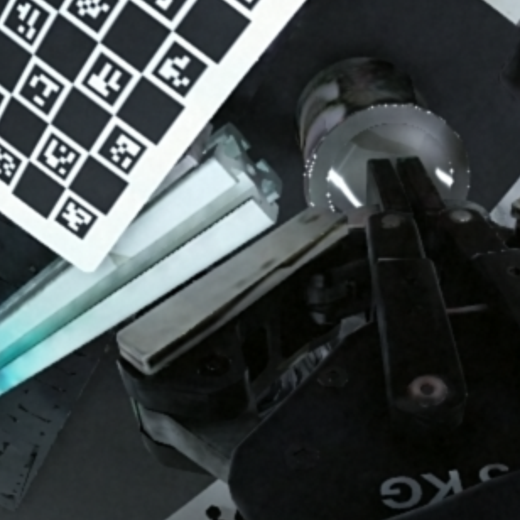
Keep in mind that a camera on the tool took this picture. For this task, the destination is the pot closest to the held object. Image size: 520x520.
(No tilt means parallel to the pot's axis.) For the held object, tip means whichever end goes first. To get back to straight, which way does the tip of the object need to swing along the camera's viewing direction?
Toward the camera
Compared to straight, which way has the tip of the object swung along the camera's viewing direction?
Away from the camera
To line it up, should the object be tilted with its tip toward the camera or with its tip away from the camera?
Tilt it 4.4° with its tip toward the camera.
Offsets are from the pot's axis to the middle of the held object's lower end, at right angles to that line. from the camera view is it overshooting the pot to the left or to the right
to the right
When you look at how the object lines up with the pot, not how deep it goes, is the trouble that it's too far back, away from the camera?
No
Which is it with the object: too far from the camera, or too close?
Too close to the camera, 6.5 mm.
